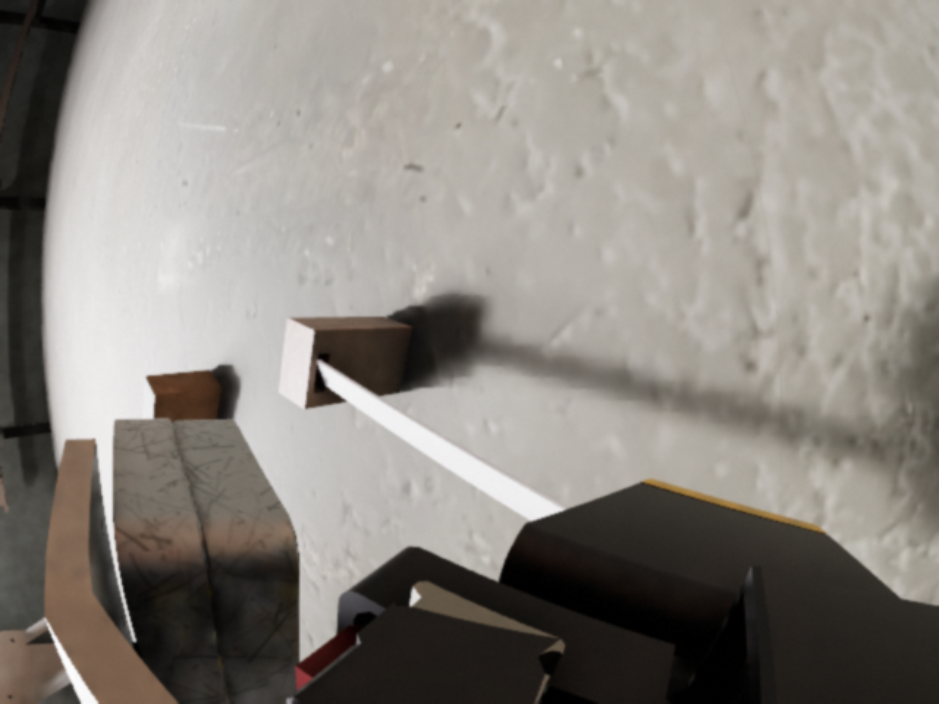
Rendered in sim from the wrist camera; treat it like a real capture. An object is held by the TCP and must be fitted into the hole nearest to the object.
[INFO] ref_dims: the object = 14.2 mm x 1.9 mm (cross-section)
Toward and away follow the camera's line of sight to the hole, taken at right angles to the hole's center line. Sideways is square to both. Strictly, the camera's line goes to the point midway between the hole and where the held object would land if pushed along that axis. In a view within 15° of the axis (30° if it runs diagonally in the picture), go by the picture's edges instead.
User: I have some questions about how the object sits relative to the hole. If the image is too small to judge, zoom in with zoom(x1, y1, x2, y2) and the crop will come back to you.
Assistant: zoom(250, 300, 400, 450)
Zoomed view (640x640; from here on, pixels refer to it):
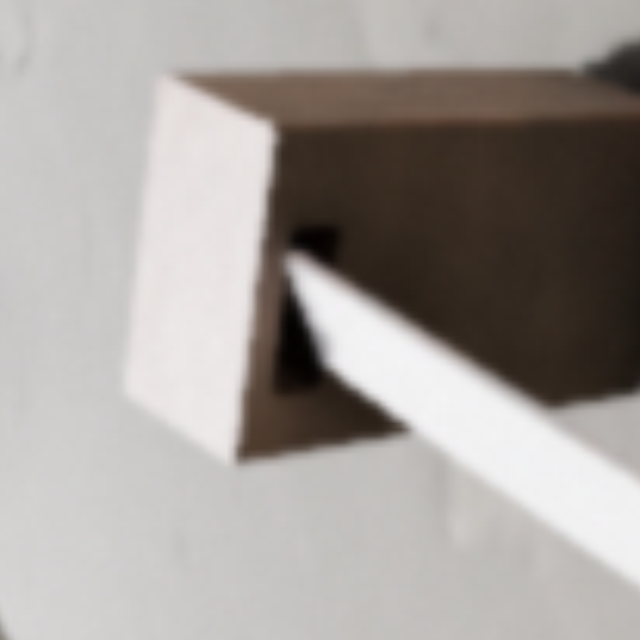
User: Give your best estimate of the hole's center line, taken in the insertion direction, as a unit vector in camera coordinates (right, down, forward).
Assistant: [-0.79, -0.29, 0.54]
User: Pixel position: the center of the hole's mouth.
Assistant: x=305, y=311
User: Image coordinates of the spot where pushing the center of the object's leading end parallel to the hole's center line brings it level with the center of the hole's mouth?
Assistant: x=305, y=305
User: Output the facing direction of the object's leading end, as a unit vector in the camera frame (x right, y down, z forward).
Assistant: [-0.68, -0.27, 0.68]
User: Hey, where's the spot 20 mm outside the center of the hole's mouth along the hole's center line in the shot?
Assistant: x=419, y=374
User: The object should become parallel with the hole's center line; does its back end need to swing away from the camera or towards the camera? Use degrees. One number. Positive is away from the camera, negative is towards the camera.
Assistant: 9.6
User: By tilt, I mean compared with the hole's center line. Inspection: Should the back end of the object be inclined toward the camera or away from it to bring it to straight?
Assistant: The back end should be inclined 9.6° away from the camera.
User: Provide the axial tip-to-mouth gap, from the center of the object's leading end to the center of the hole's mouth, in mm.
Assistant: 1
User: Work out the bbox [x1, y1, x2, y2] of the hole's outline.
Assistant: [270, 224, 341, 397]
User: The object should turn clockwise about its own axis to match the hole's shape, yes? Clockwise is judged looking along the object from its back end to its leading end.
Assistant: yes
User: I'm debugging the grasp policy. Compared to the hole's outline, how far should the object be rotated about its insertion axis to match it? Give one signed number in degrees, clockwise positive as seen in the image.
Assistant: 27.6°
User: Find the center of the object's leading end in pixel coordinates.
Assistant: x=310, y=307
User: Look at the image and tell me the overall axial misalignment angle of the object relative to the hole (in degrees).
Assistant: 10.0
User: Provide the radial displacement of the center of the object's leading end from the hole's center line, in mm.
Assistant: 1
